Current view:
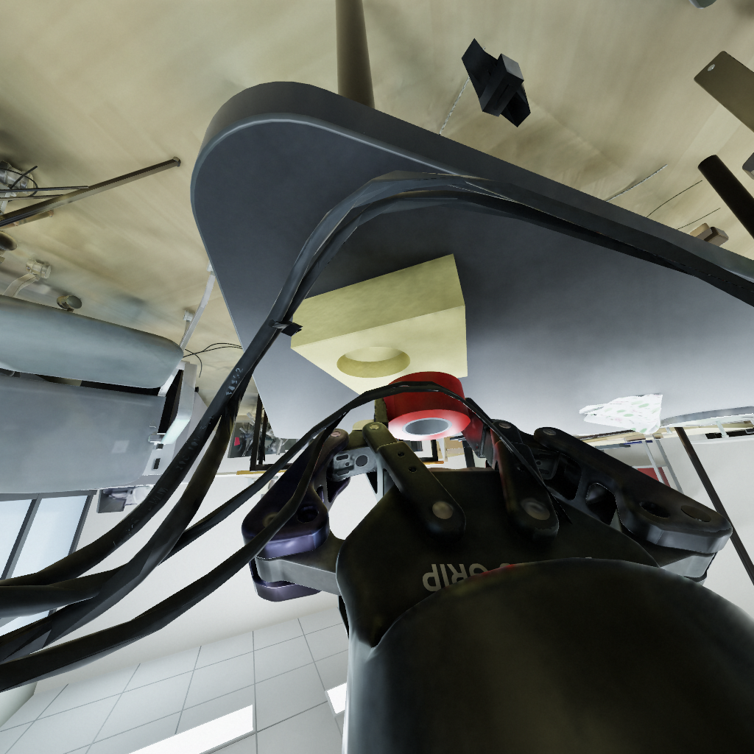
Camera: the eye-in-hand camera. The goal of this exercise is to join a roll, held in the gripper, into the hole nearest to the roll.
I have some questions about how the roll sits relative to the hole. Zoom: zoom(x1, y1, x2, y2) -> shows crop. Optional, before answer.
zoom(240, 180, 560, 500)
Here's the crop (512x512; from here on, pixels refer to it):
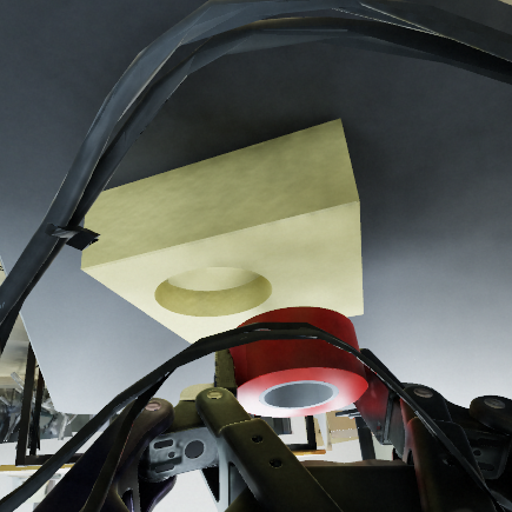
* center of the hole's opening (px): (213, 295)
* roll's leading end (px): (290, 340)
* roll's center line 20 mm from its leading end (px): (296, 385)
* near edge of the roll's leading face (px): (292, 306)
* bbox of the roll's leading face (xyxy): [228, 306, 354, 366]
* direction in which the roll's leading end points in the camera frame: [-0.03, -0.85, 0.53]
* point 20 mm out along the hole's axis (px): (216, 337)
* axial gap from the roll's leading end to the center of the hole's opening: 24.9 mm
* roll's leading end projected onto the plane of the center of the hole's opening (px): (283, 285)

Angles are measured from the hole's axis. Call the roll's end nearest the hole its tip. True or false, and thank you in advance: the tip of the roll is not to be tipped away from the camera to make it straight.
True

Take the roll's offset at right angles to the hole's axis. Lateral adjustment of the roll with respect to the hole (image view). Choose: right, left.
Left

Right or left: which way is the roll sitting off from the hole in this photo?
right
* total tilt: 11 deg
